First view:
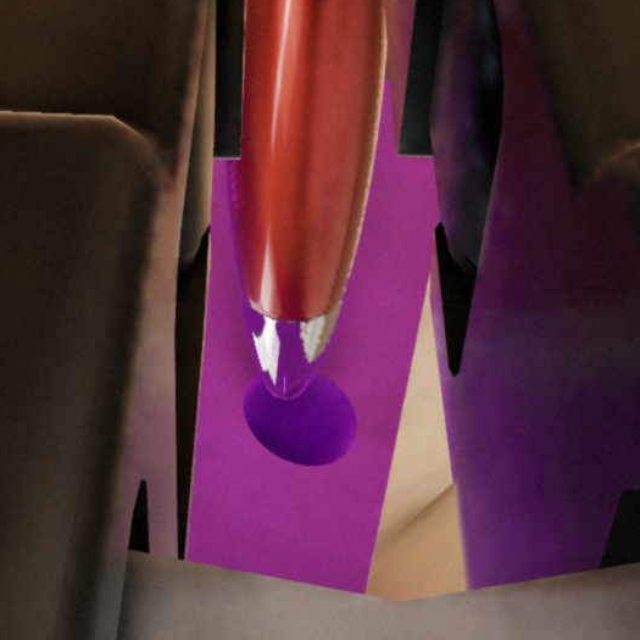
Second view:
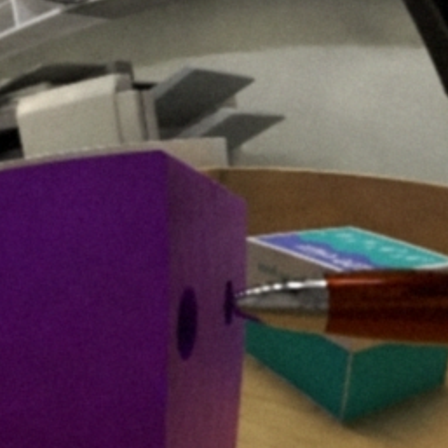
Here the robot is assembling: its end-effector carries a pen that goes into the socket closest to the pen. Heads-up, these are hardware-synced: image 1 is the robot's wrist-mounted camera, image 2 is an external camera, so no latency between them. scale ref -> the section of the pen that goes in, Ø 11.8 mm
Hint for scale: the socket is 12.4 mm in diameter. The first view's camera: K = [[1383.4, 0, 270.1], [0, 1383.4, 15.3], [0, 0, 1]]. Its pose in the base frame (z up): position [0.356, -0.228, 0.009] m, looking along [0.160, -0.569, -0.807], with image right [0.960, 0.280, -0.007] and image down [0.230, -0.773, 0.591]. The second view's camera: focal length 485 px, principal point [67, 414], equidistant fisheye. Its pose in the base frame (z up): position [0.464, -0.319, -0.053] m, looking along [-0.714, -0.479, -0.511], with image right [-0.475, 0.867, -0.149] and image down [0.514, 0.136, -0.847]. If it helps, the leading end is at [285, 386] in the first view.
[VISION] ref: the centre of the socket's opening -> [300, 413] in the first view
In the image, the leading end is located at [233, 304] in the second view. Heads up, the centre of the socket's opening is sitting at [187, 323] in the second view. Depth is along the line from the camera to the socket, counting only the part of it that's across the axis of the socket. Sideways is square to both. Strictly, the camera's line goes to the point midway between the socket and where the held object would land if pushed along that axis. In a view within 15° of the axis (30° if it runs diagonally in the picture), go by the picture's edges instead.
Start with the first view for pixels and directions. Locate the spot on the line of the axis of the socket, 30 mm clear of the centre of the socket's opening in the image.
[396, 213]
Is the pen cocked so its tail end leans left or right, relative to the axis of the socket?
left
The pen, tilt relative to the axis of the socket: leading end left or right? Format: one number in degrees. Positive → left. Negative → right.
-13
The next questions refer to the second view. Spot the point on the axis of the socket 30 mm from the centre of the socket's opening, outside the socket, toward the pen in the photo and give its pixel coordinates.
[370, 342]
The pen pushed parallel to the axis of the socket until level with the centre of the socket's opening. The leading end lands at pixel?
[192, 301]
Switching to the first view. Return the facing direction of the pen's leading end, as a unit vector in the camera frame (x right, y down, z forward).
[-0.04, 0.80, 0.59]
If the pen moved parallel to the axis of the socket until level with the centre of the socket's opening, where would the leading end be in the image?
[265, 429]
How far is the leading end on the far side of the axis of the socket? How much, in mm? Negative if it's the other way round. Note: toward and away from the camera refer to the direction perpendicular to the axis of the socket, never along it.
-4
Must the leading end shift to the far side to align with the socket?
yes
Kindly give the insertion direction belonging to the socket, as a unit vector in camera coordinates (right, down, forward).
[-0.28, 0.77, 0.57]
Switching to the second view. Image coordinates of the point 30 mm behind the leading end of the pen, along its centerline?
[401, 306]
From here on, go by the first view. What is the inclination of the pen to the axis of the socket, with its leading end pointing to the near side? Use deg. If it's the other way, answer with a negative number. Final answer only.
-5
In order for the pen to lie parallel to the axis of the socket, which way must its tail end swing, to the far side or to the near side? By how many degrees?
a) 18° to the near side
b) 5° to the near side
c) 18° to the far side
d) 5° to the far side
d
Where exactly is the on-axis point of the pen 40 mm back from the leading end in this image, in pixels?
[307, 70]
